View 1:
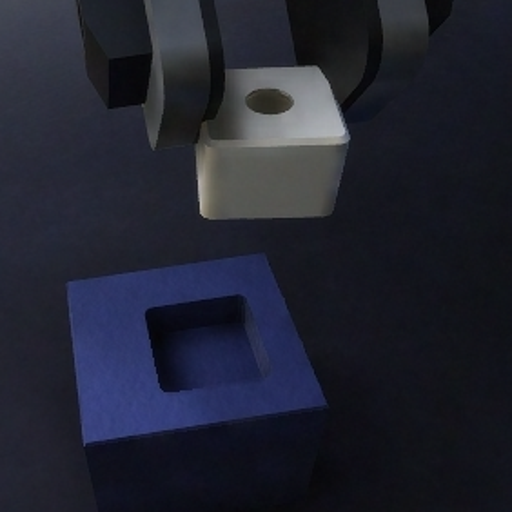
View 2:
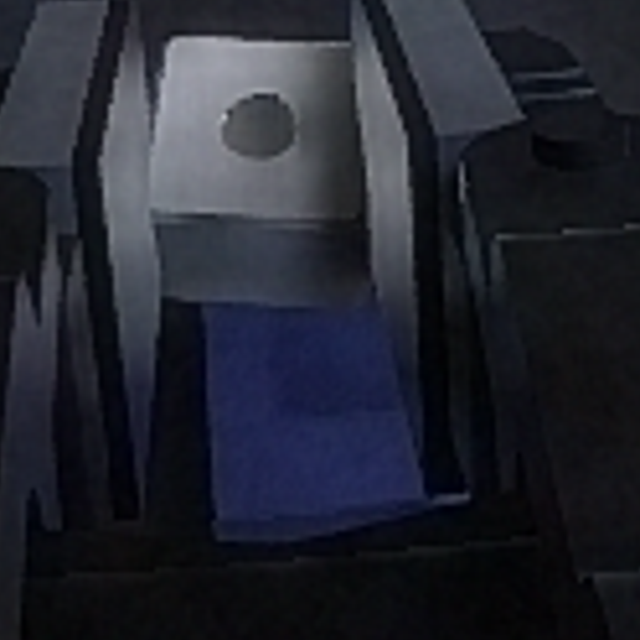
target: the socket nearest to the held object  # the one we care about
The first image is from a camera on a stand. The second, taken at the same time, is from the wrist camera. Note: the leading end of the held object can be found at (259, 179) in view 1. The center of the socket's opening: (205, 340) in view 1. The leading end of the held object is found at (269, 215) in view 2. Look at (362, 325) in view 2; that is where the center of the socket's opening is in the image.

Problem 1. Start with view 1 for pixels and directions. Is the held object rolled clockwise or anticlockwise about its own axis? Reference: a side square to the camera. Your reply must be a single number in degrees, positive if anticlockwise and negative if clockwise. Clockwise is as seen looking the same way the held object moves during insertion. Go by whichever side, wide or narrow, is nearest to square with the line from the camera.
11
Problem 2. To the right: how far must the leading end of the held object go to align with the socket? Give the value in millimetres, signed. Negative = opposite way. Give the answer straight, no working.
-6.3
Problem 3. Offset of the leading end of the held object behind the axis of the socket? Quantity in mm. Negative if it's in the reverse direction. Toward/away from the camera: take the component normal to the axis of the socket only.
6.2
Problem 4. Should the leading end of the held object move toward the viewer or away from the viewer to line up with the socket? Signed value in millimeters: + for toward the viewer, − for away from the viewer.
6.2
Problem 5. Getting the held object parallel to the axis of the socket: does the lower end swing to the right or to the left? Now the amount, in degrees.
Right, 1°
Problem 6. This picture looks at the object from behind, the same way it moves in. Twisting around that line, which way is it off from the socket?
Clockwise.
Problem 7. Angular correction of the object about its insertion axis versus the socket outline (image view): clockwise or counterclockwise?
counterclockwise
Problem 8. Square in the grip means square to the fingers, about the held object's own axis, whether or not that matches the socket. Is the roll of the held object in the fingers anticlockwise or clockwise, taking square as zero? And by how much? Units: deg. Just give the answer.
Clockwise, 9°
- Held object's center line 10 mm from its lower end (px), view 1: (267, 115)
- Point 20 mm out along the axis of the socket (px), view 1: (208, 249)
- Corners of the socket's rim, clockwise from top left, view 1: (143, 308), (245, 293), (275, 376), (161, 394)
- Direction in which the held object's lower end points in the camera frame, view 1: [0.06, 0.67, 0.74]
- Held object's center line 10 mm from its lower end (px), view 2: (261, 141)
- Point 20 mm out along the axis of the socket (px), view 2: (363, 211)
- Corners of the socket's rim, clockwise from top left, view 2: (261, 251), (445, 235), (468, 402), (274, 419)
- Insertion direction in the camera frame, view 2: [0.03, 0.64, 0.76]
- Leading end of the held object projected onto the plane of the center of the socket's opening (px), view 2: (281, 373)
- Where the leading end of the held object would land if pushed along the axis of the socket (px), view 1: (246, 314)
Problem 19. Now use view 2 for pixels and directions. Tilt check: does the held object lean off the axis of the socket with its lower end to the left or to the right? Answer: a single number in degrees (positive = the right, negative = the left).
1
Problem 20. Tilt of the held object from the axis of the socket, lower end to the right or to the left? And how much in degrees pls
Right, 1°
